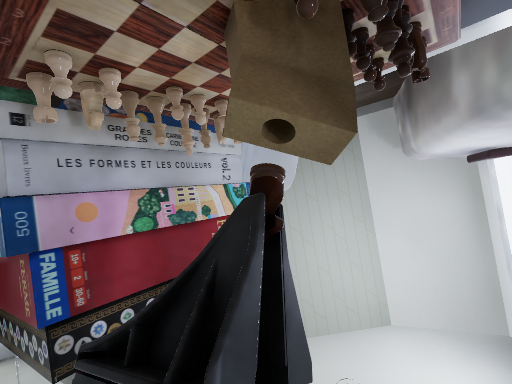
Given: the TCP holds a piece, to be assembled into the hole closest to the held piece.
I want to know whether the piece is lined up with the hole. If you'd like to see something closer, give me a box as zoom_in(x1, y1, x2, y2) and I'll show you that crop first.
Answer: zoom_in(190, 60, 360, 230)
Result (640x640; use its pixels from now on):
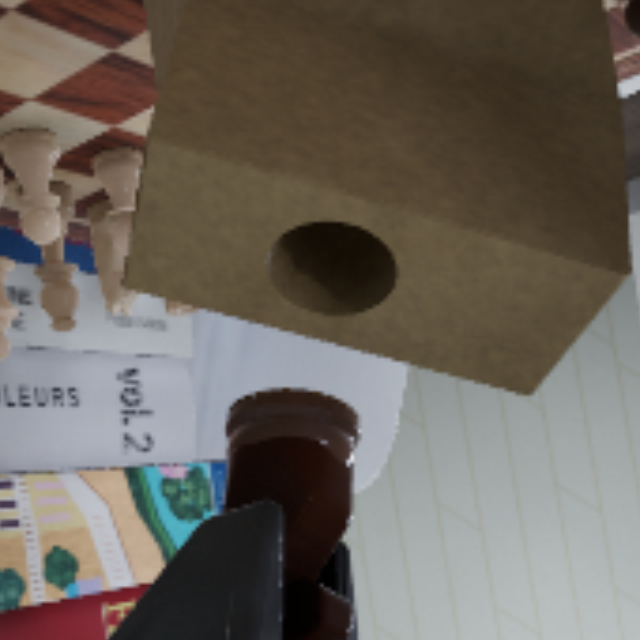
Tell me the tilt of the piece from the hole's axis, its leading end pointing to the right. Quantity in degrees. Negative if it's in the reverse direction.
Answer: -5
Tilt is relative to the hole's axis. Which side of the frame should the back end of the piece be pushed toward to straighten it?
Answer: Left
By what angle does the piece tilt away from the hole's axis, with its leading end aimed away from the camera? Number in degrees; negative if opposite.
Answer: -7
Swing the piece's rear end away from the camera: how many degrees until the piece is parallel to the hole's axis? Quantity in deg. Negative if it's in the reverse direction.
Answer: -7
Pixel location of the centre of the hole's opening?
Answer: [331, 271]
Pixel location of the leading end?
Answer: [293, 421]
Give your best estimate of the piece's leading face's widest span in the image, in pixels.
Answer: 134 px
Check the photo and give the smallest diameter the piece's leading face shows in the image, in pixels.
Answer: 63 px
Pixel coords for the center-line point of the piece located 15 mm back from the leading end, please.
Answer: [287, 522]
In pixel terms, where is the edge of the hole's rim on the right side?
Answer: [396, 280]
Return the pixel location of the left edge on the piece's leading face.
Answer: [226, 416]
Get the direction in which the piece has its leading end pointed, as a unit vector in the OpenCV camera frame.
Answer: [0.07, -0.92, 0.40]
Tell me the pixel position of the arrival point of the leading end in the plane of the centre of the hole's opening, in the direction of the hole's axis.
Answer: [317, 269]
